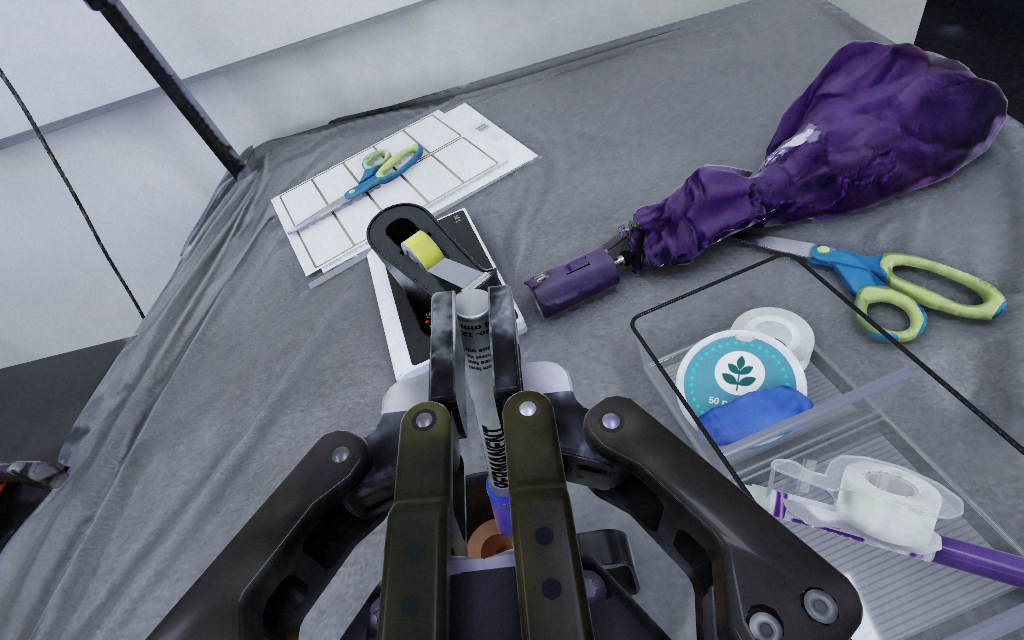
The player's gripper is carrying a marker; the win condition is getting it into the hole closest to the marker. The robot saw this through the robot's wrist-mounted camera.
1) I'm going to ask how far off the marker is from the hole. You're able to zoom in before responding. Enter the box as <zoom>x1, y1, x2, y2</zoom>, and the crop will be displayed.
<zoom>430, 490, 570, 630</zoom>
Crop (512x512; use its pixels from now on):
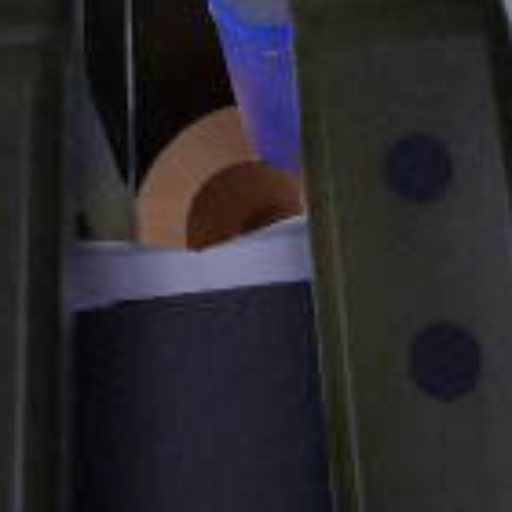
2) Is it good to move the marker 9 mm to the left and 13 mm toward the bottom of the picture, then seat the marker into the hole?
No. Tilt the marker's back end 11° to the left, pivoting on its leading end. Then make that move, and slide it straight in.
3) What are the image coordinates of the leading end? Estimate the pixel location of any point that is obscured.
(297, 118)
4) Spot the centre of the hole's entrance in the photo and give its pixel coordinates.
(244, 224)
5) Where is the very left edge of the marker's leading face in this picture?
(243, 119)
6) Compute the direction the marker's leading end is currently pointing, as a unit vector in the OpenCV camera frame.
[0.07, 0.68, 0.73]
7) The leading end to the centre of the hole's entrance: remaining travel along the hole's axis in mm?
3 mm
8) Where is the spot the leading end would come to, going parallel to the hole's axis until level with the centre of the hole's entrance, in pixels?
(302, 126)
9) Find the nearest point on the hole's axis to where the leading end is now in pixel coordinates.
(238, 217)
